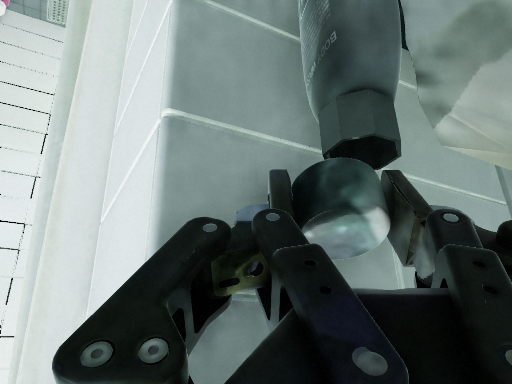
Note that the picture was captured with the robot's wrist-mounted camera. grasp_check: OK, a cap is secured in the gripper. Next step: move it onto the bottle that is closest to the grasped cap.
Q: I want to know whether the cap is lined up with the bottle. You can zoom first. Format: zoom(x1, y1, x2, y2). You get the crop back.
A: zoom(200, 60, 460, 320)
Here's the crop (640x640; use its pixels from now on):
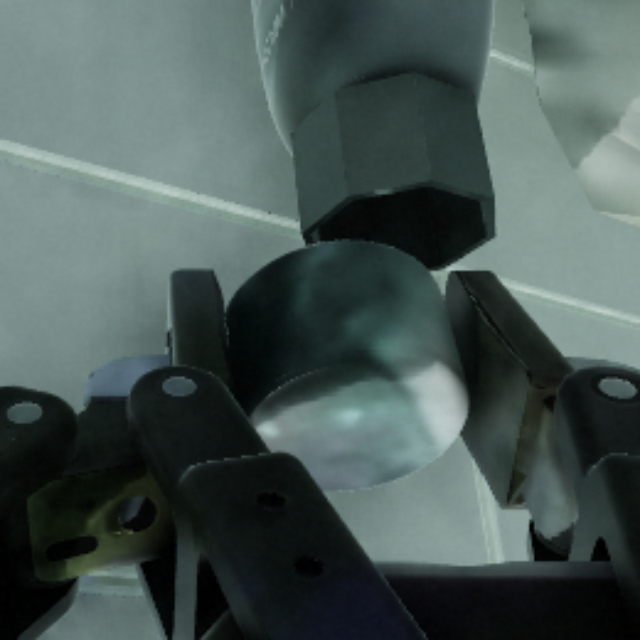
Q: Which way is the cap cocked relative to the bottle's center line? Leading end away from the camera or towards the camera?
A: away
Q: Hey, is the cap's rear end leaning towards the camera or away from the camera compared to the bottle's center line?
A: towards
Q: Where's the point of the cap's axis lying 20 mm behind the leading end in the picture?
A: [347, 413]
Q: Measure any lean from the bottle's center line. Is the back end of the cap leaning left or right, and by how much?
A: Right, 3.8°
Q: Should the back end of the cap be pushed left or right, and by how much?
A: Left, 3.8°
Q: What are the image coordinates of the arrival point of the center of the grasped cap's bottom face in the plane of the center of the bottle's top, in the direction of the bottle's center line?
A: [323, 266]
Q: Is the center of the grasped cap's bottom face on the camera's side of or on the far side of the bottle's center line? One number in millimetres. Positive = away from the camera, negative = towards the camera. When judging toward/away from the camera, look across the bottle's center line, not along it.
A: 7
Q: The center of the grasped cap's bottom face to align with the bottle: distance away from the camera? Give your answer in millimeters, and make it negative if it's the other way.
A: -7
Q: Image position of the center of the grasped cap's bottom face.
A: [329, 315]
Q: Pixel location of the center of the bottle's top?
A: [400, 235]
